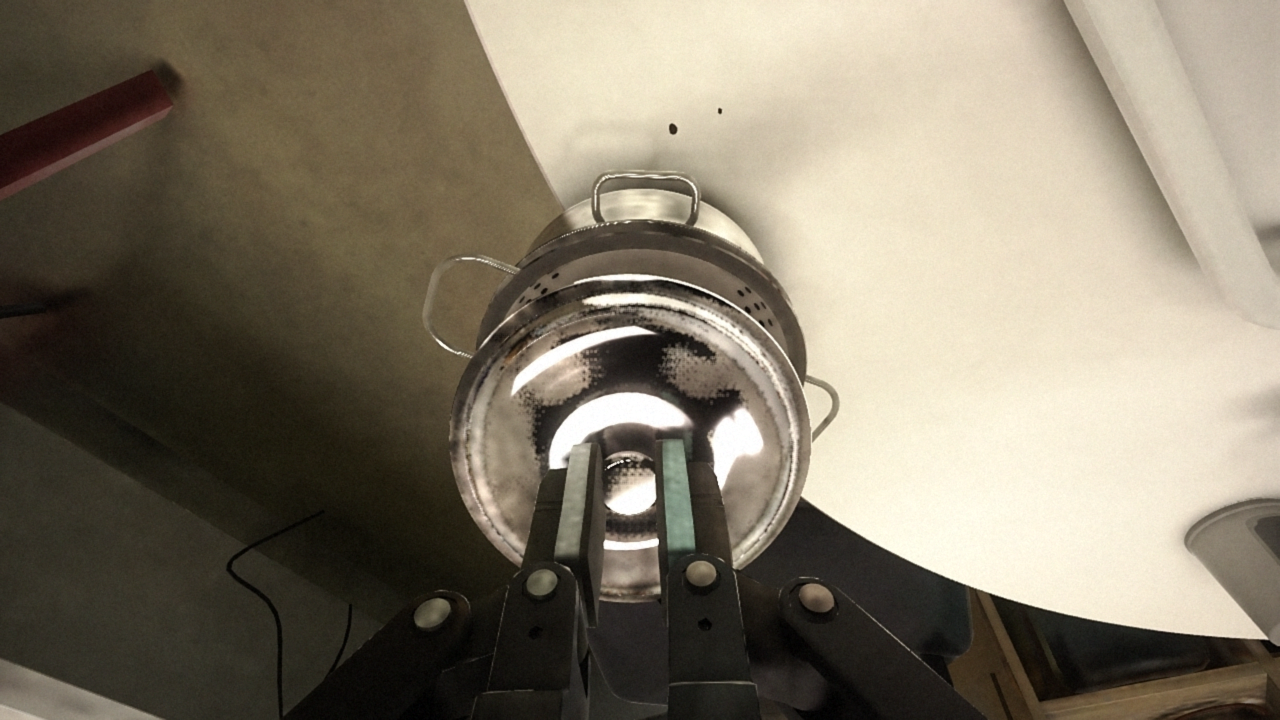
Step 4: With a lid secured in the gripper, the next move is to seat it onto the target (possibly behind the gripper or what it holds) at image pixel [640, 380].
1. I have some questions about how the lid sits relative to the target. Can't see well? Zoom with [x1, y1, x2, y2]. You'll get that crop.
[340, 160, 890, 710]
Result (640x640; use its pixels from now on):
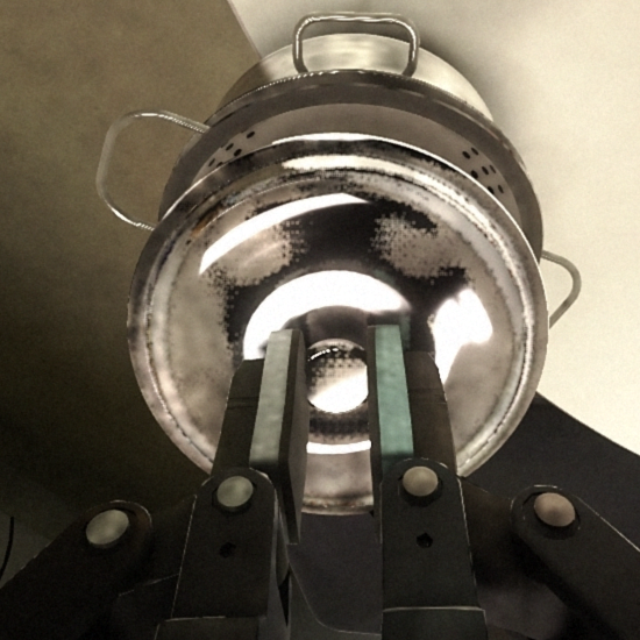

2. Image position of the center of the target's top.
(349, 257)

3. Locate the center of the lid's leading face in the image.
(337, 340)

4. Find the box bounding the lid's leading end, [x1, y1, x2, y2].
[128, 132, 546, 511]

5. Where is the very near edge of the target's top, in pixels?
(358, 83)

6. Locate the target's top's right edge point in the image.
(541, 265)

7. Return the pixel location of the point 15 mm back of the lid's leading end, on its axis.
(336, 373)

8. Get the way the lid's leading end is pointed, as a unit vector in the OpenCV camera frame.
[0.01, -0.32, 0.95]

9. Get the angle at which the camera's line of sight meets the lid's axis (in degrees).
27 deg

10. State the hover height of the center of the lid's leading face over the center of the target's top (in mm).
28.7 mm

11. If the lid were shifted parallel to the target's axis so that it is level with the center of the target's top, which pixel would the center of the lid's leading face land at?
(341, 258)

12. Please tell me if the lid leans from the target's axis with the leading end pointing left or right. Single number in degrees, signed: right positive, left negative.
0

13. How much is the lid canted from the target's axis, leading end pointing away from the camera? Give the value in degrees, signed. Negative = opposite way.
+21

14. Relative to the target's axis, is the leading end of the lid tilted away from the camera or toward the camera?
Away
